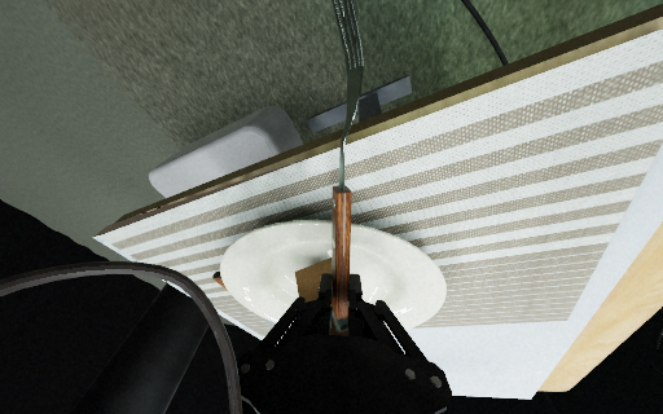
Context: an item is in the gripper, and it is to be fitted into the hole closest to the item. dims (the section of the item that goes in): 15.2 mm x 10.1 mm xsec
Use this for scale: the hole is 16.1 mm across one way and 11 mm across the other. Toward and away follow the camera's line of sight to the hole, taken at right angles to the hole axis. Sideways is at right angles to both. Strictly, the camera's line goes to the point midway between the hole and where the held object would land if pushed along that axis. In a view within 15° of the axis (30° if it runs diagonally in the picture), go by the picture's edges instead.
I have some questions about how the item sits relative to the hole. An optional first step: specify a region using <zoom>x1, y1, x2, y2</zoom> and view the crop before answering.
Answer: <zoom>270, 220, 400, 350</zoom>
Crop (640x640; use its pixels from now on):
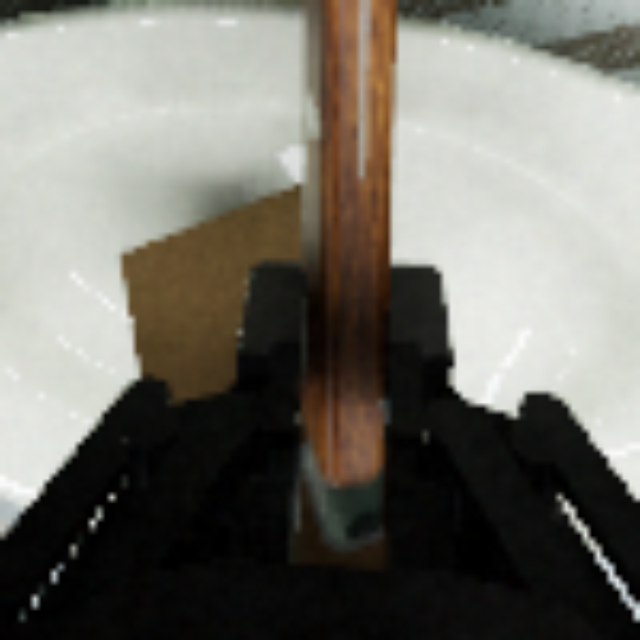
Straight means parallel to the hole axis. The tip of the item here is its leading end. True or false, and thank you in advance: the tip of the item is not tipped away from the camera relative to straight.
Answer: True
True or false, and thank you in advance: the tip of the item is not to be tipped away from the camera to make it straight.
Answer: False
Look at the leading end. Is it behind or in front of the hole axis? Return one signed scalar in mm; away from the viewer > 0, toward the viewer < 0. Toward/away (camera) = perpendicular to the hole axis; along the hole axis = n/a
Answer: 2.5
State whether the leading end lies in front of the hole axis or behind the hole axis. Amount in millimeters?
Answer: Behind, 2.5 mm
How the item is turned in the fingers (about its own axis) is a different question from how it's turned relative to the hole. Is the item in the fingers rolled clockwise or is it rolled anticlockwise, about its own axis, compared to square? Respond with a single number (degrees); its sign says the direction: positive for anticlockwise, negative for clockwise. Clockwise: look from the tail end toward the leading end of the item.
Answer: 16
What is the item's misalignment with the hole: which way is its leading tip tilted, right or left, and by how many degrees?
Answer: Left, 18 degrees
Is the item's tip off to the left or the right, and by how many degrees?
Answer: The left, 18°
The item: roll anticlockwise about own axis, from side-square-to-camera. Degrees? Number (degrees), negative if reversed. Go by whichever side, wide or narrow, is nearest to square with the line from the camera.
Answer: 16
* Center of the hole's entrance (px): (349, 482)
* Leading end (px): (342, 453)
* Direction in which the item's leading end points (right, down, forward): [0.00, 0.91, 0.41]
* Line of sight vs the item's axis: 39°
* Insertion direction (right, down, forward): [0.24, 0.75, 0.62]
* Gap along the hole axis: 4.1 mm
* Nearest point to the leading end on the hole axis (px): (344, 471)
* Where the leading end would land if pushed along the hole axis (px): (348, 465)
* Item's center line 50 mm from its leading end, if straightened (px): (256, 279)
